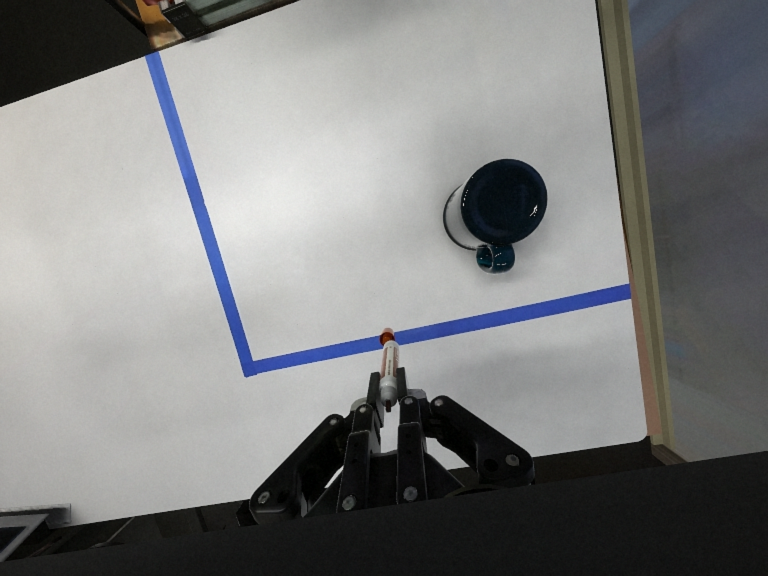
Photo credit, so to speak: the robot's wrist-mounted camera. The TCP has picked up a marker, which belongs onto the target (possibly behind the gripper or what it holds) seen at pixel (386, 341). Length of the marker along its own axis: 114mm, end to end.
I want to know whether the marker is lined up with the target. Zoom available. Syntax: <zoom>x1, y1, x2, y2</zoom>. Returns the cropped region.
<zoom>340, 290, 440, 390</zoom>
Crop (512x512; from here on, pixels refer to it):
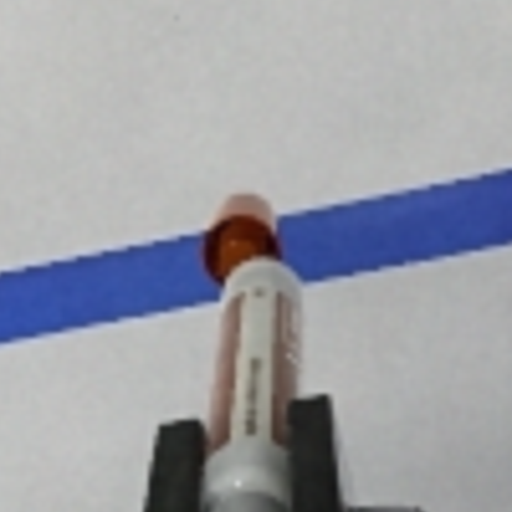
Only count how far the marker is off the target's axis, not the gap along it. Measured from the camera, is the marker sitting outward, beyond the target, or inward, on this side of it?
Outward
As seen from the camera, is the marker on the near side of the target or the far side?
far
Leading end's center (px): [263, 296]
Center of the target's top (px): [240, 262]
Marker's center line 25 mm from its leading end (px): [261, 342]
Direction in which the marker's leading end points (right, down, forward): [0.05, -0.13, 0.99]
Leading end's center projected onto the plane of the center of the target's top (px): [263, 292]
